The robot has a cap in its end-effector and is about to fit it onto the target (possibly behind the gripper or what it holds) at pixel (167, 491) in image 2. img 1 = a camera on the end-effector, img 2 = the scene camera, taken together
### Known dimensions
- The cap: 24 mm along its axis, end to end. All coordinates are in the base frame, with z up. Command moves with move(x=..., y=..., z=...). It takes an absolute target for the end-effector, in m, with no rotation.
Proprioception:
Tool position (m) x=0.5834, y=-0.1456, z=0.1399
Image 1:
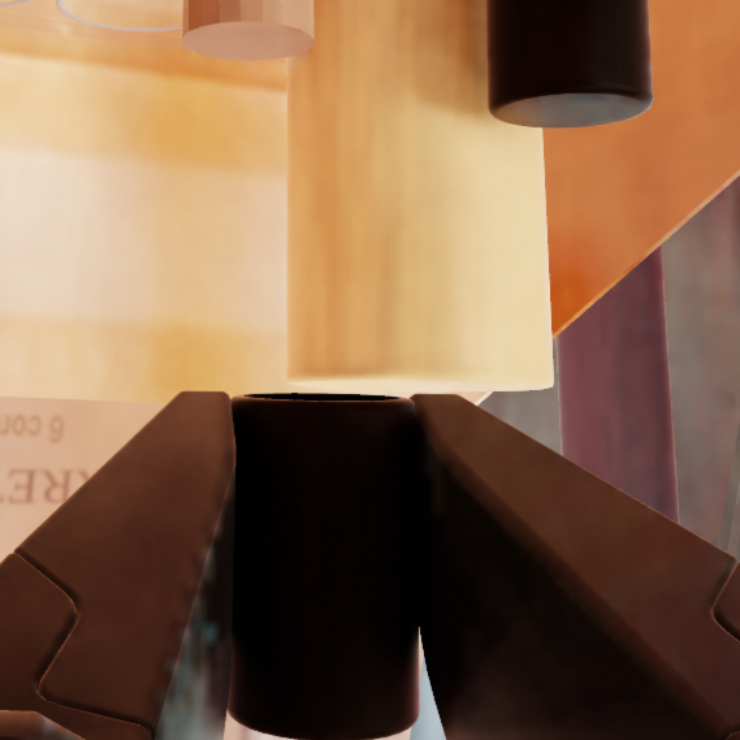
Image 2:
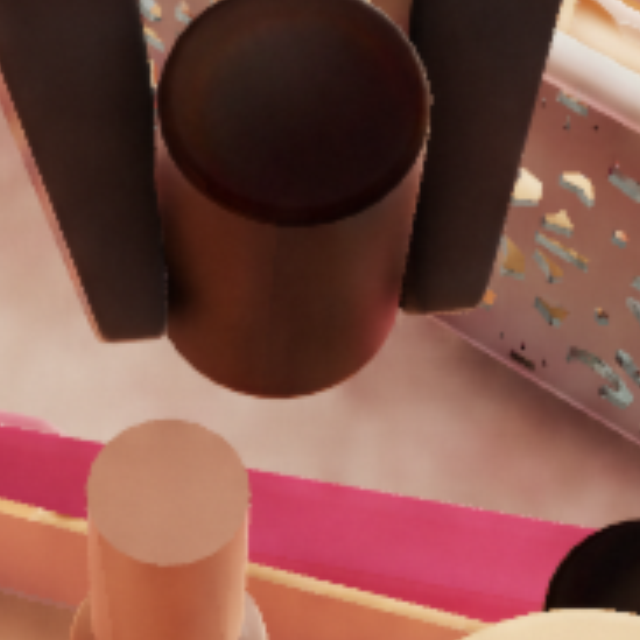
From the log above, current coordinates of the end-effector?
x=0.5834, y=-0.1456, z=0.1399
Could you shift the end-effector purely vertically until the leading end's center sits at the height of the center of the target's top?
move(x=0.5834, y=-0.1456, z=0.1111)
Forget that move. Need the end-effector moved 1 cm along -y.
move(x=0.5834, y=-0.1556, z=0.1399)
